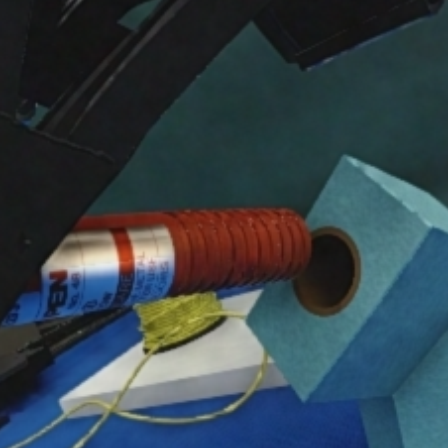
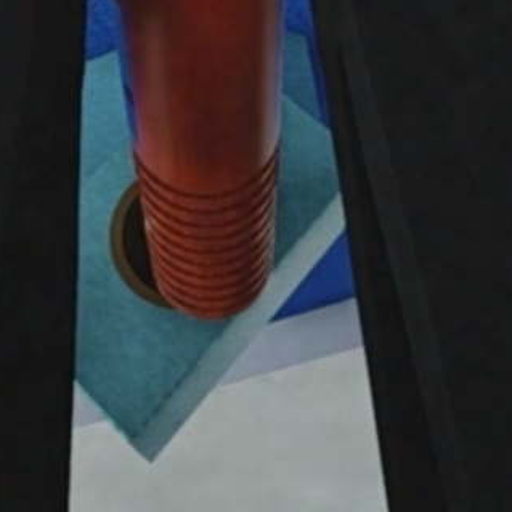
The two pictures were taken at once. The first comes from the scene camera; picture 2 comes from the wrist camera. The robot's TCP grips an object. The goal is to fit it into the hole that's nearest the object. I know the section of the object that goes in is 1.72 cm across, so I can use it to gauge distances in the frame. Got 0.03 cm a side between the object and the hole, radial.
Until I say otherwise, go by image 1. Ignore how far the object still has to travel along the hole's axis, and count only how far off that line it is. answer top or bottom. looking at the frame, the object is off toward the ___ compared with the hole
top
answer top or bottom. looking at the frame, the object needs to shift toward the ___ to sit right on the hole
bottom
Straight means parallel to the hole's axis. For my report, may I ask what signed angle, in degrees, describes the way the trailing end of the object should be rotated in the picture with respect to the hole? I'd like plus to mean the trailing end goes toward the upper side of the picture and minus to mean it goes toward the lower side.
+11°
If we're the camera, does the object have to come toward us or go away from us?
toward us
